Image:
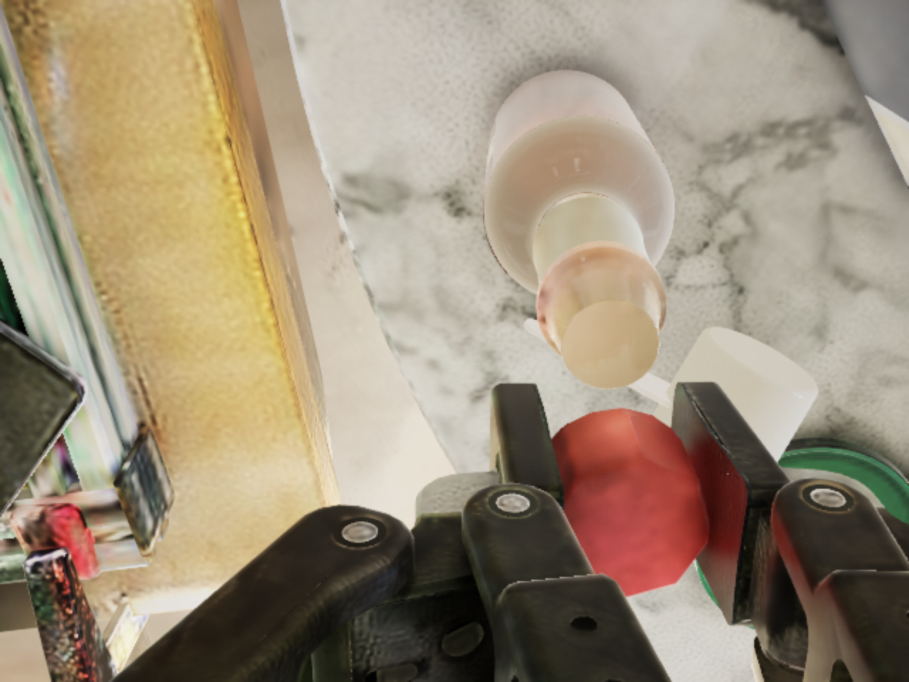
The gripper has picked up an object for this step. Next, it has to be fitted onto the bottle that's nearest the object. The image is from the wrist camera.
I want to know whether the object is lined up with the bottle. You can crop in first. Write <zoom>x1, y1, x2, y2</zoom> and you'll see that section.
<zoom>380, 190, 800, 610</zoom>
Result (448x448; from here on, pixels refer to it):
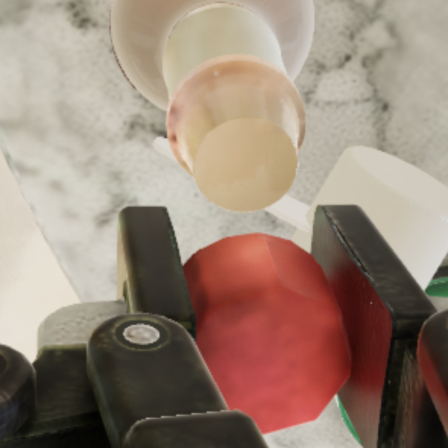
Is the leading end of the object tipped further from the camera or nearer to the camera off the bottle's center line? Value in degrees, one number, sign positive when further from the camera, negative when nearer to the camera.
-5
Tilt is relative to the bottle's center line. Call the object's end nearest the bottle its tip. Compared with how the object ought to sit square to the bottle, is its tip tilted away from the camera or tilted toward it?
Toward it
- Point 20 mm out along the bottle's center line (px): (257, 216)
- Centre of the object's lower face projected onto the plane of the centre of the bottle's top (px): (227, 203)
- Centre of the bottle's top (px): (245, 165)
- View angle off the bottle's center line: 24 degrees
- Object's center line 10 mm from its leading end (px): (258, 346)
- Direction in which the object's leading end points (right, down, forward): [-0.04, -0.45, 0.89]
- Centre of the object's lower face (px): (246, 305)
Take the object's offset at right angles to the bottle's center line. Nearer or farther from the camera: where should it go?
nearer
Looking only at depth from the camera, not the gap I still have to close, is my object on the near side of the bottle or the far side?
It's on the far side.
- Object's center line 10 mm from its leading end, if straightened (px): (252, 342)
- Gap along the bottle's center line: 34.9 mm
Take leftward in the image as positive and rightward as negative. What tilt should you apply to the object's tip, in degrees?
-4°
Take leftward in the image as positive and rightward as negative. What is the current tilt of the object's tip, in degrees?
4°
